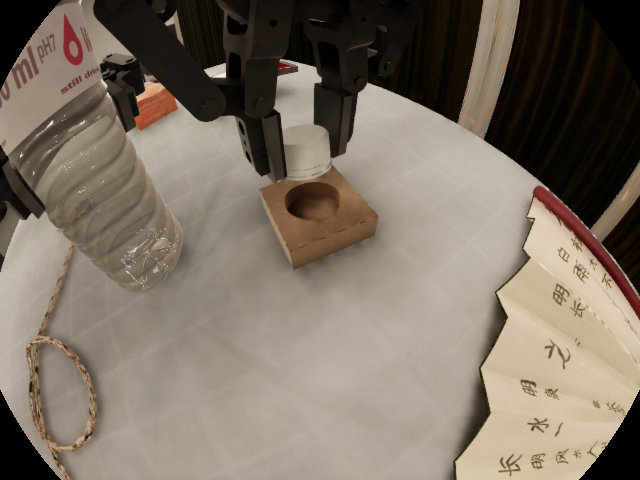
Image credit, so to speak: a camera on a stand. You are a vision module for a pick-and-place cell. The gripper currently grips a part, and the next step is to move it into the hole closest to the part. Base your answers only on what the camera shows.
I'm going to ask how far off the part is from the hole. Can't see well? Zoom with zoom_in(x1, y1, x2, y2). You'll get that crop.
zoom_in(220, 100, 350, 230)
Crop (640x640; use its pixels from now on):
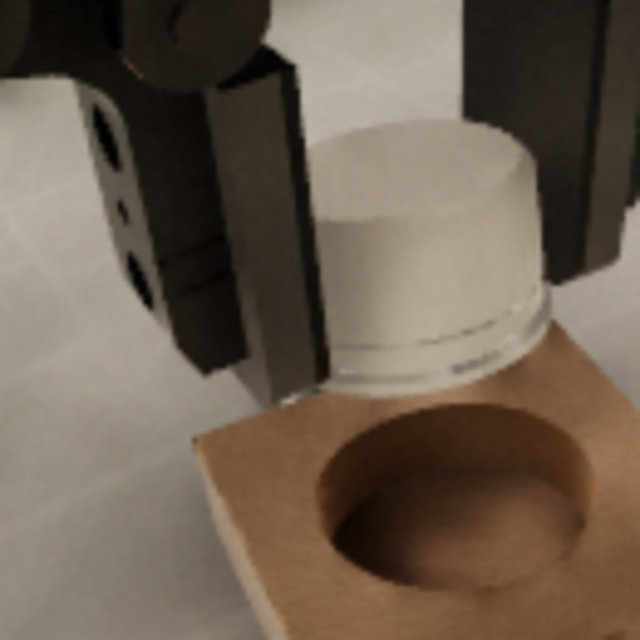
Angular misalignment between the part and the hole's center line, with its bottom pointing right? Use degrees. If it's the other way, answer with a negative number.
2
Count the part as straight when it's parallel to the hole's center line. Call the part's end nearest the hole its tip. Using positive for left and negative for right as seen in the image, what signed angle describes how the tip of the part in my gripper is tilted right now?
-2°
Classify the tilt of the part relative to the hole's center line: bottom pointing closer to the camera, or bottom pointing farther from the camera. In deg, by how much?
closer, 5°
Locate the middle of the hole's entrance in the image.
x=454, y=487
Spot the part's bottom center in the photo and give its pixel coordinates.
x=408, y=318
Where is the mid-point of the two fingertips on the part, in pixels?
x=400, y=243
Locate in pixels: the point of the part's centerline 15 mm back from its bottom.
x=391, y=197
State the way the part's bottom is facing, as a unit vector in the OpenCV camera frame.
[0.08, 0.66, 0.74]
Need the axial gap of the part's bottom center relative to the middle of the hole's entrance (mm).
23.9 mm
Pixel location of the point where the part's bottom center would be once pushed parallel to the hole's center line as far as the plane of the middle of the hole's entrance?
x=423, y=475
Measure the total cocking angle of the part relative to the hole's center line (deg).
5°
